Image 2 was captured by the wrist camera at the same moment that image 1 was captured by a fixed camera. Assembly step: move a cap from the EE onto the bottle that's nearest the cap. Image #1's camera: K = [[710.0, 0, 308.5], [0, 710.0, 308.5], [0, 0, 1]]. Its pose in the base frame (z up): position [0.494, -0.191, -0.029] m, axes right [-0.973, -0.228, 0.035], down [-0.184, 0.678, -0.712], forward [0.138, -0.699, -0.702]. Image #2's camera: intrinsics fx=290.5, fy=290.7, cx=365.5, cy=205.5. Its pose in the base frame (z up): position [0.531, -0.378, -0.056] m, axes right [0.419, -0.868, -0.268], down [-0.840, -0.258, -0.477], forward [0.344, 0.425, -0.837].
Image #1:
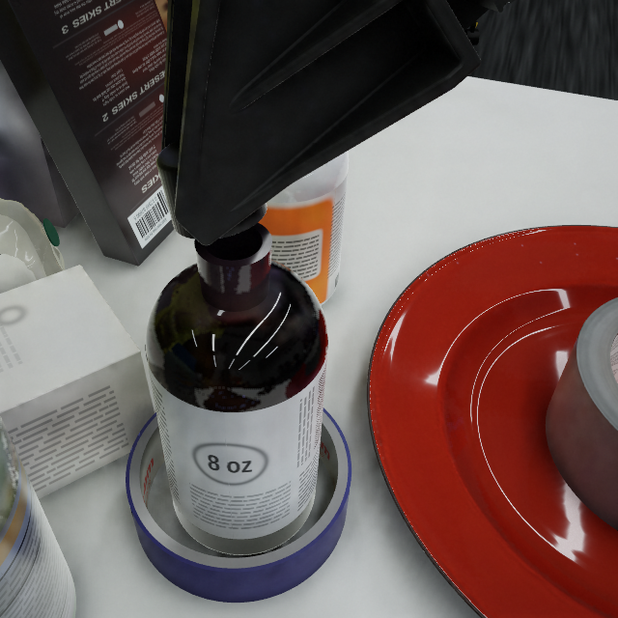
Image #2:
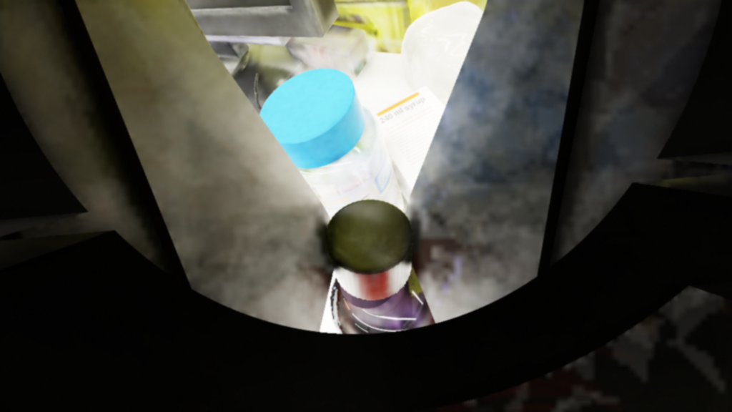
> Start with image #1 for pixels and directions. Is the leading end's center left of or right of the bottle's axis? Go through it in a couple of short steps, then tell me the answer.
Leading end at [220, 216], bottle at [233, 241]
Gap along the axis ≈ 6.7 mm
Pushed straight on, it lands at [221, 234]
Its miss has a component of 11.5 px left
Scale that way ≈ 3.53 px/mm
Offset = 11.5 / 3.53 = 3.3 mm
So: Left
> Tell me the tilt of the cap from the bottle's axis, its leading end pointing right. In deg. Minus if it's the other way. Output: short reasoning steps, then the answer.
Leading end at [220, 216]
10 mm back along its center line: [212, 183]
If it were straight, that would be at [218, 186]
The difference has a component of 6.2 px left
At about 3.72 px/mm, that's 6.2 / 3.72 = 1.7 mm
Its tail end leans asin(1.7 / 10) = 10° that way, so its leading end points right
So: +10
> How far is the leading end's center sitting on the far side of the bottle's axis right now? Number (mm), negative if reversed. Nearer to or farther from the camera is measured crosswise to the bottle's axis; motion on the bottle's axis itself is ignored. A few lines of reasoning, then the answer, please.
Image #1: leading end at [220, 216], bottle at [233, 241]
Image #2: leading end at [372, 263], bottle at [368, 277]
Let g be the gap along the axis, d the offset away from image #1's camera, and s the offset to the right in image #1
s ≈ -3.3 mm
In image #1 it looks 7.1 mm out along the axis: 0.78 g + 0.63 d + 0.01 s = 7.1
In image #2 it looks 2.4 mm out along the axis: 0.37 g - 0.69 d - 0.62 s = 2.4
Solving: g = 6.7 mm, d = 3.1 mm
So: +3.1
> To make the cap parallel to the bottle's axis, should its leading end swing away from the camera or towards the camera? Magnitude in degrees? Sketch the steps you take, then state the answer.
If it were straight, the cap would be seen about 53° from end-on
It's seen about 64° from end-on
Its tail end leans 64 - 53 = 11° away from the camera, so its leading end points towards the camera
So: Away, 11°
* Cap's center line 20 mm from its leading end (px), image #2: [369, 231]
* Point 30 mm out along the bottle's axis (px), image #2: [340, 248]
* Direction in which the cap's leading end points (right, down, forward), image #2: [0.07, 0.62, 0.79]
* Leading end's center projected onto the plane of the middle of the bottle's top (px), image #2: [376, 268]
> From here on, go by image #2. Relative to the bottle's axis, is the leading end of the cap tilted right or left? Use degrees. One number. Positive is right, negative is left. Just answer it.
-12
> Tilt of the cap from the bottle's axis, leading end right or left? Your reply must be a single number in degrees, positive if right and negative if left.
-12
